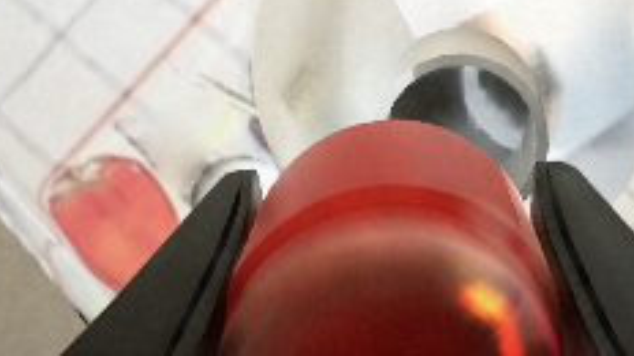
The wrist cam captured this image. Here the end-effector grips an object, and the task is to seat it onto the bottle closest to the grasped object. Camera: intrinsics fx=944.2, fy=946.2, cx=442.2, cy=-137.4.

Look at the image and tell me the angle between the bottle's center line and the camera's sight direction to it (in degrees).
18°
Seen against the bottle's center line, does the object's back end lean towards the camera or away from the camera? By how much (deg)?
Towards, 3°
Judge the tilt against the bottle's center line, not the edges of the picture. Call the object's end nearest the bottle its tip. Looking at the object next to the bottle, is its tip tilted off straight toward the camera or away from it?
Its tip is tilted off away from the camera.
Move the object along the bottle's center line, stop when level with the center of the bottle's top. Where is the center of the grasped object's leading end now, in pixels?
[406, 168]
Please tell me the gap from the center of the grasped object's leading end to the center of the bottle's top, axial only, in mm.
24.8 mm
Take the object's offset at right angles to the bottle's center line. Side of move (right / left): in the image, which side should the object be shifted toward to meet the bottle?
Right
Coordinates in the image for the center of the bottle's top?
[460, 141]
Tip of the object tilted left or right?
Left
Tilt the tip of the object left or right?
Right
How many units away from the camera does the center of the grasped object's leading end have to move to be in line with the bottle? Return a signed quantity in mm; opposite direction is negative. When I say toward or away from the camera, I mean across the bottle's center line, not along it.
-4.0
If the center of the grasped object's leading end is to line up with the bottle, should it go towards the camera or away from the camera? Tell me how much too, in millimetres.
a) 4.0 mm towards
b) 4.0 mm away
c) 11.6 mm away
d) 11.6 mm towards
a
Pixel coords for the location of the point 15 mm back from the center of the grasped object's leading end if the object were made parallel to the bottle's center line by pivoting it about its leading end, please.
[380, 336]
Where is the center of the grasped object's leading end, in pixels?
[392, 256]
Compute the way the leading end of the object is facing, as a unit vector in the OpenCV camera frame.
[-0.05, 0.02, 1.00]
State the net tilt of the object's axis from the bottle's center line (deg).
4°
